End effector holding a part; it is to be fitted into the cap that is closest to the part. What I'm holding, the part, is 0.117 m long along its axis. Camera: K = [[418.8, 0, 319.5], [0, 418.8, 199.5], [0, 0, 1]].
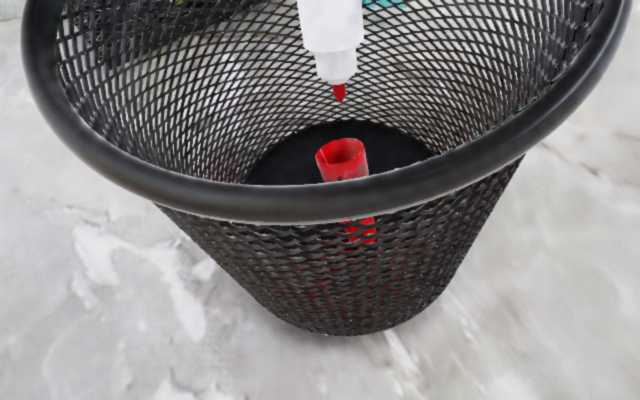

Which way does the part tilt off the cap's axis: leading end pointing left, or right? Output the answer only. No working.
left
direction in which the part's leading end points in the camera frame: [0.14, 0.77, 0.62]
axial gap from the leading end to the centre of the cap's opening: 15.8 mm
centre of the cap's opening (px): (339, 151)
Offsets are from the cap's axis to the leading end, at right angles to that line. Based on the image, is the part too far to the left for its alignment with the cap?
No
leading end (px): (340, 102)
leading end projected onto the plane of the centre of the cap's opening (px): (353, 154)
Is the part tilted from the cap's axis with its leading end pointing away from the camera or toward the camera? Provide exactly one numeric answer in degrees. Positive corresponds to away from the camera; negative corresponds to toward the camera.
2
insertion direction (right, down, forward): [0.25, 0.77, 0.59]
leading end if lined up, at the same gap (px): (325, 99)
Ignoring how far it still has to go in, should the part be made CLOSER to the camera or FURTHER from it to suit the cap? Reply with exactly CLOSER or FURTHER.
FURTHER
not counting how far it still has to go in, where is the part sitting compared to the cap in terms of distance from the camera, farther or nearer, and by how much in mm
nearer, 3.8 mm
